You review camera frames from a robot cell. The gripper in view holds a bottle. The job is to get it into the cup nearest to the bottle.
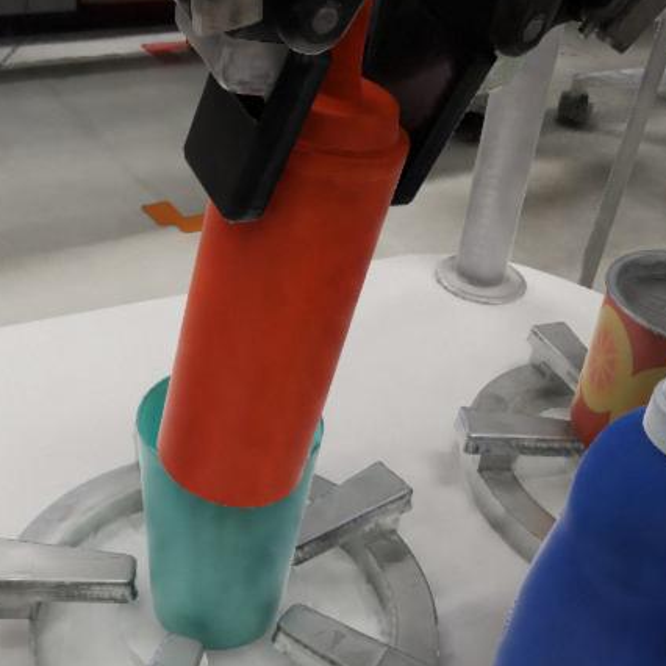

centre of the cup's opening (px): (231,417)
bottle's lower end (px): (230,454)
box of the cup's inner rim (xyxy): [141, 365, 320, 479]
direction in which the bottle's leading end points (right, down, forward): [-0.23, 0.83, 0.50]
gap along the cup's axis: 6.5 mm
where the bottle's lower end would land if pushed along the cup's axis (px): (229,475)
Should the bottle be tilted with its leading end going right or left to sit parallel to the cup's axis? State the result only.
right
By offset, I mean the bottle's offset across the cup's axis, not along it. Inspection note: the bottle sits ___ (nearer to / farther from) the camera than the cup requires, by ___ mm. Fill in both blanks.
Nearer to, 21.2 mm
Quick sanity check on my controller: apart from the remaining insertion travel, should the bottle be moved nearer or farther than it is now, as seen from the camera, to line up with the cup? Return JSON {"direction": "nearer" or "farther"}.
{"direction": "farther"}
